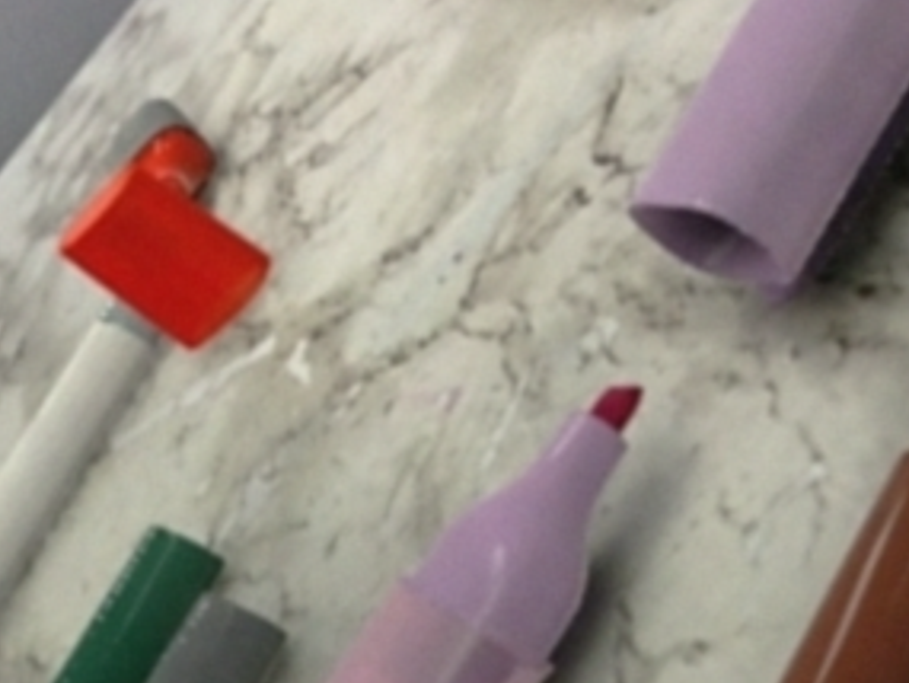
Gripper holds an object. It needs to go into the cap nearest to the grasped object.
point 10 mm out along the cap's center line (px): (660, 324)

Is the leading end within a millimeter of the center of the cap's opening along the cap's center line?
no
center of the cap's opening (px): (708, 244)
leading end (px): (632, 383)
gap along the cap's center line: 16 mm

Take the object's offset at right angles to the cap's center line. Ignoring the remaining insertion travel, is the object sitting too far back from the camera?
Yes.

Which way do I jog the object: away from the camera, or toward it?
toward
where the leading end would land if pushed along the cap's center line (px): (706, 257)
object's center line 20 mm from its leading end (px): (530, 538)

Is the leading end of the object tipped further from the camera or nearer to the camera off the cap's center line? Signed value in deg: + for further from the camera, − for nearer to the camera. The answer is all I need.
1

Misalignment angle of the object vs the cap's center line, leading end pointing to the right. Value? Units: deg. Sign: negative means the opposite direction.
3

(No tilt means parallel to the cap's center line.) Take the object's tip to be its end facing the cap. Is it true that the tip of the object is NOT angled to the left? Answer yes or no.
yes
